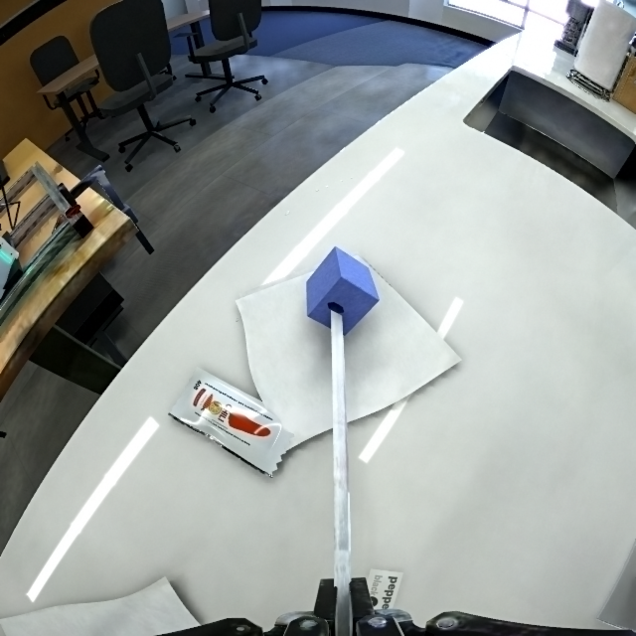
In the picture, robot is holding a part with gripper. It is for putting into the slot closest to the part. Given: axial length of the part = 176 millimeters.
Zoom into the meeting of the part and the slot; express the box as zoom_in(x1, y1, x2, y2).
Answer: zoom_in(270, 260, 370, 360)
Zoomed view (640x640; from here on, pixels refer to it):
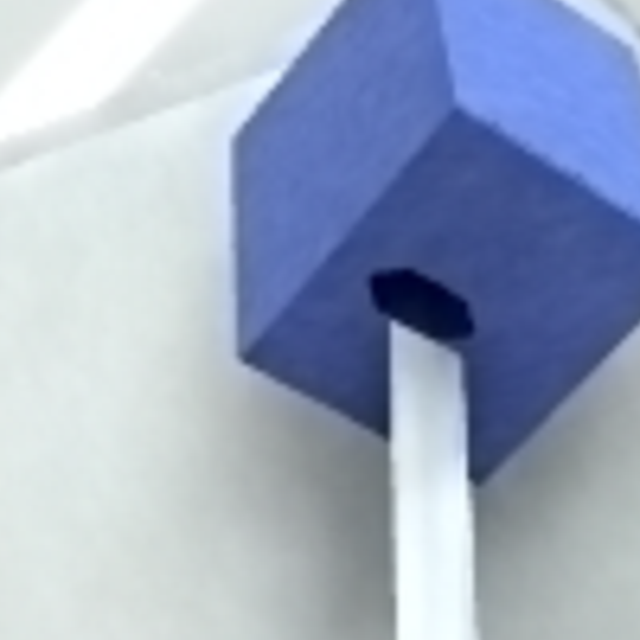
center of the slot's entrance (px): [421, 305]
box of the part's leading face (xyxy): [389, 319, 461, 358]
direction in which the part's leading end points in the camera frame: [0.01, -0.72, 0.70]
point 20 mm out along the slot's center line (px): [441, 440]
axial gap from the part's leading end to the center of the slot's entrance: 2.3 mm
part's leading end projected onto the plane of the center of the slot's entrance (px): [423, 324]
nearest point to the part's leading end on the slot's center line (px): [424, 319]

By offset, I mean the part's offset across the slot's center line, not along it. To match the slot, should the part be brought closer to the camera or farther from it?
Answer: Closer

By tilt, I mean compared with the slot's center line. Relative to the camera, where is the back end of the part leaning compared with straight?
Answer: Away from the camera

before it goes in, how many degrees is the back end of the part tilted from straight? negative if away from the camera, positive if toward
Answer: -7°
